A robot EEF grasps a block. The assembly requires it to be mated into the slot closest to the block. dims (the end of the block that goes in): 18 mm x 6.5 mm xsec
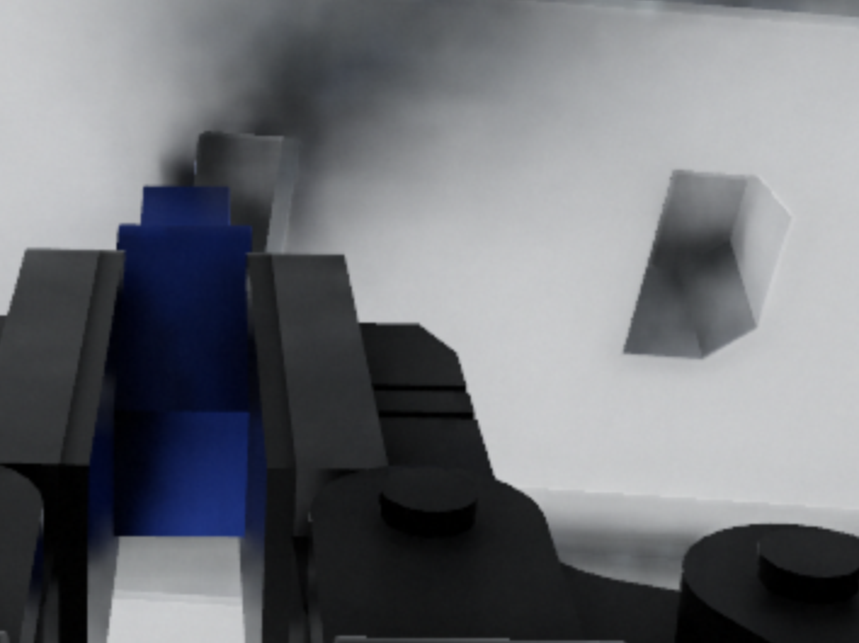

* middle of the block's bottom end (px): (185, 294)
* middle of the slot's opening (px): (236, 236)
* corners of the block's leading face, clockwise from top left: (143, 185), (229, 186), (226, 398), (143, 397)
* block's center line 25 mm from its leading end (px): (180, 466)
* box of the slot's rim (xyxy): [175, 131, 300, 335]
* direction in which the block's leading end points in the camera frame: [-0.01, -0.36, 0.93]
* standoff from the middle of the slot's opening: 4 mm
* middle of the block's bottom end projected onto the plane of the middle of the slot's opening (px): (185, 260)

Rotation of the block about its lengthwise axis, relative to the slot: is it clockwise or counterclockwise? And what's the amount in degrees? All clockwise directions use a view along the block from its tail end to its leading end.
counterclockwise, 5°

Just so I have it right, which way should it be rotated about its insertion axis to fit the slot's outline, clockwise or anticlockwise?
Clockwise

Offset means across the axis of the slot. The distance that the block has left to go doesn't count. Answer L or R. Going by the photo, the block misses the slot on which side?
L

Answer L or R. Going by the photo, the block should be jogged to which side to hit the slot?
R

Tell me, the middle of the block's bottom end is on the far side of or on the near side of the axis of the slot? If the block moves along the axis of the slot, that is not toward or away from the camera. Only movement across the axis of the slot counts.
far side

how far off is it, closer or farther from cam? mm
farther, 2 mm

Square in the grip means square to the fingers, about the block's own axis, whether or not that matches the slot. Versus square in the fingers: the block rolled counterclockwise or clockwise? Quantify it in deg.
counterclockwise, 1°

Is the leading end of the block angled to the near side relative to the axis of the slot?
no

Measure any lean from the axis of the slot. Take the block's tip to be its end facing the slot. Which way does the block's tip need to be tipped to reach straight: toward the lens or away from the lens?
Toward the lens, by 14°.
